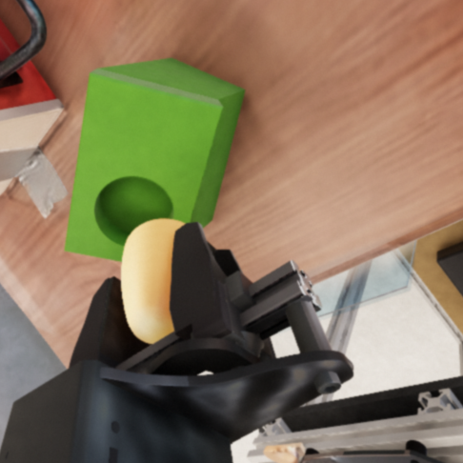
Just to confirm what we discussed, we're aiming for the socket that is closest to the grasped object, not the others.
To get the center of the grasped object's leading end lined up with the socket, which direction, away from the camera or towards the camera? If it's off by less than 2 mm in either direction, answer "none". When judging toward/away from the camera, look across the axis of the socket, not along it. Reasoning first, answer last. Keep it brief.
Leading end at (167, 254), socket at (134, 213)
Gap along the axis ≈ 26.5 mm
Pushed straight in, it lands at (167, 225)
Its miss has a component of 8.9 px away from the camera
Scale that way ≈ 1.93 px/mm
Offset = 8.9 / 1.93 = 4.6 mm
Answer: Towards
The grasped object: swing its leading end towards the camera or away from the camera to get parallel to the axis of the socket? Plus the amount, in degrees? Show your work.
Leading end at (167, 254)
30 mm back along its center line: (158, 304)
If it were straight, that would be at (166, 300)
The difference has a component of 4.7 px away from the camera
At about 2.38 px/mm, that's 4.7 / 2.38 = 2.0 mm
Its rear end leans asin(2.0 / 30) = 4° that way, so its leading end points towards the camera
Answer: Away, 4 deg
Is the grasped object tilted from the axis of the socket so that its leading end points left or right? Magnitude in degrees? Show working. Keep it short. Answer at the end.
Leading end at (167, 254)
30 mm back along its center line: (158, 304)
If it were straight, that would be at (166, 300)
The difference has a component of 8.5 px left
At about 2.93 px/mm, that's 8.5 / 2.93 = 2.9 mm
Its rear end leans asin(2.9 / 30) = 6° that way, so its leading end points right
Answer: Right, 6 deg
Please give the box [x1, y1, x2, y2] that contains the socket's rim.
[94, 176, 173, 247]
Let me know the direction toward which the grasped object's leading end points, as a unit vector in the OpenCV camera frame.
[0.06, -0.48, 0.88]
